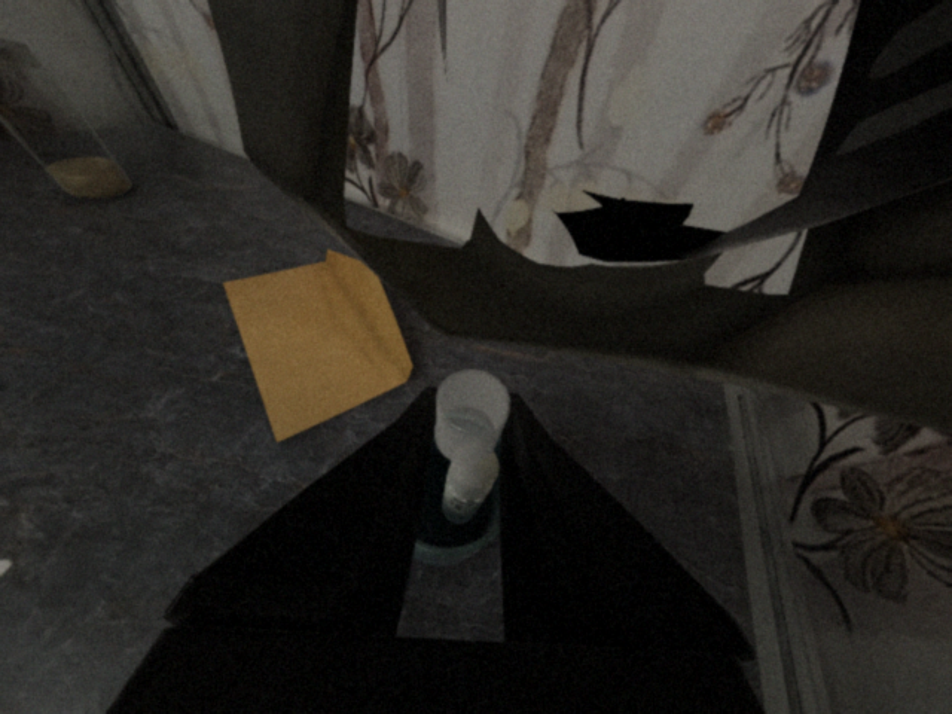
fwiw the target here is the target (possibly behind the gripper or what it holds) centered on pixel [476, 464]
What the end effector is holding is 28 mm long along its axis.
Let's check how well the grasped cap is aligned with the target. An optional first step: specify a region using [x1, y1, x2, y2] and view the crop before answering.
[390, 350, 550, 510]
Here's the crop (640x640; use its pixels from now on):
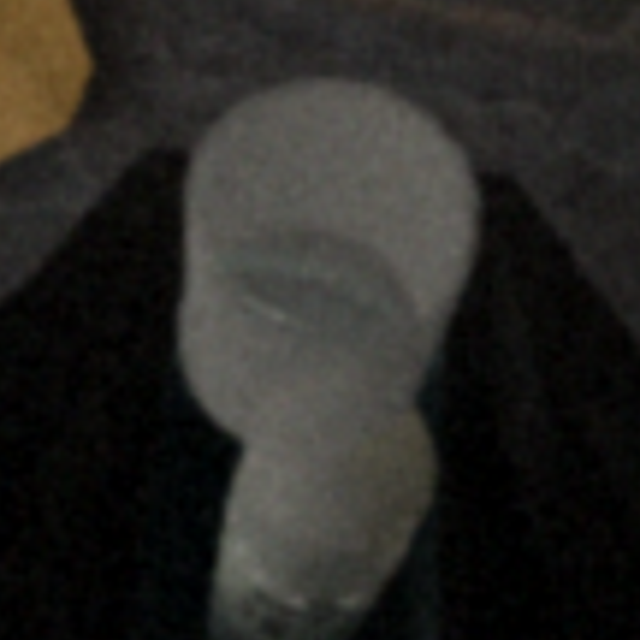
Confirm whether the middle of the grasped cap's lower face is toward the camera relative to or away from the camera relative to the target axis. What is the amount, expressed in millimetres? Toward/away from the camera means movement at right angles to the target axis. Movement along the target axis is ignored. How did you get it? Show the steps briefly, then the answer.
Leading end at (304, 332), target at (343, 459)
Gap along the axis ≈ 24.1 mm
Pushed straight on, it lands at (282, 418)
Its miss has a component of 17.8 px away from the camera
Scale that way ≈ 8.44 px/mm
Offset = 17.8 / 8.44 = 2.1 mm
Answer: 2.1 mm away
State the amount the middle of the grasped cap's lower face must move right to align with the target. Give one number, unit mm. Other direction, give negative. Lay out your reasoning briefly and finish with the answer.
Leading end at (304, 332), target at (343, 459)
Gap along the axis ≈ 24.1 mm
Pushed straight on, it lands at (282, 418)
Its miss has a component of 71.1 px left
Scale that way ≈ 8.52 px/mm
Offset = 71.1 / 8.52 = 8.3 mm
Answer: 8.3
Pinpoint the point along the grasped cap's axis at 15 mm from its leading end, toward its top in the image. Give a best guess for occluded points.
(320, 265)
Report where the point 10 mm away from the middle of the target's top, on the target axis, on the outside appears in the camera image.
(356, 428)
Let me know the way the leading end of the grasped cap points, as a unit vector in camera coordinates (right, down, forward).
[-0.12, 0.62, 0.77]
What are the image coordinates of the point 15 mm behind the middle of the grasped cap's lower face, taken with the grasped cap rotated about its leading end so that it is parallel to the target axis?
(322, 264)
